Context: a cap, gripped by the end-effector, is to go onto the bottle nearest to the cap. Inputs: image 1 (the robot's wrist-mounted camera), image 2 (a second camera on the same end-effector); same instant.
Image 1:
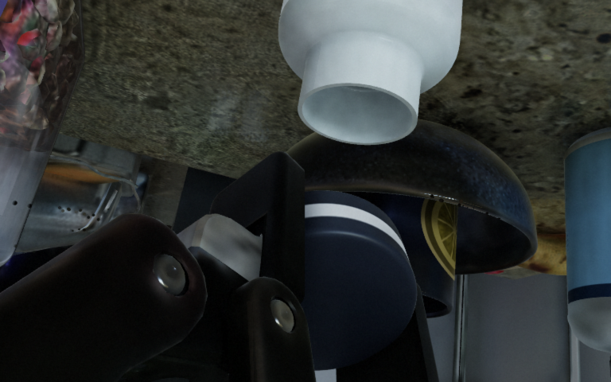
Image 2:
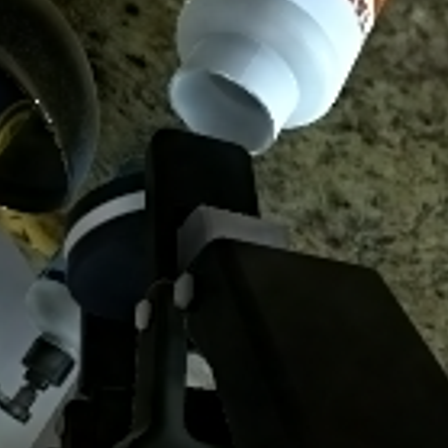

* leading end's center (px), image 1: (316, 263)
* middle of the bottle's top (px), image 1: (356, 117)
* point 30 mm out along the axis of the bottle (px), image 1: (341, 224)
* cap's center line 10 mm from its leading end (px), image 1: (320, 294)
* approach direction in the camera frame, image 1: [0.15, -0.92, 0.36]
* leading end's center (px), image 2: (149, 225)
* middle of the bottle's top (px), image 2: (220, 113)
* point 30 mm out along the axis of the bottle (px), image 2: (165, 197)
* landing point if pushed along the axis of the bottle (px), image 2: (230, 101)
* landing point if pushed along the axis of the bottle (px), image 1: (340, 104)
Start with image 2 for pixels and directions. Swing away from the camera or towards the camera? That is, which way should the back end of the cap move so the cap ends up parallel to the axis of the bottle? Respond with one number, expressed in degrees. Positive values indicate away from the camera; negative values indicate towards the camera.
19
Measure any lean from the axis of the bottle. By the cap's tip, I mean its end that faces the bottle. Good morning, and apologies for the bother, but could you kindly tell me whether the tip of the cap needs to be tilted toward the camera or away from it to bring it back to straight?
Toward
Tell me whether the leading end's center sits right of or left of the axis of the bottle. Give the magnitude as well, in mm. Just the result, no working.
1 mm right
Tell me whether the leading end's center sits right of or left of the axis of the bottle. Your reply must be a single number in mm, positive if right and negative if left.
1
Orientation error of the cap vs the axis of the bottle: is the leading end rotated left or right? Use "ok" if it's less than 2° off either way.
left
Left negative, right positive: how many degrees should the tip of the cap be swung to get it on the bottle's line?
34°
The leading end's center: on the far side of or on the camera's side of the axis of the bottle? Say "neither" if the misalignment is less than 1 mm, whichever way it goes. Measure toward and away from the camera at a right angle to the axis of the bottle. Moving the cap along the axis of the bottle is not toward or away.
camera's side
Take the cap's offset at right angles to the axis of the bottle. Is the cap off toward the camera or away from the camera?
toward the camera
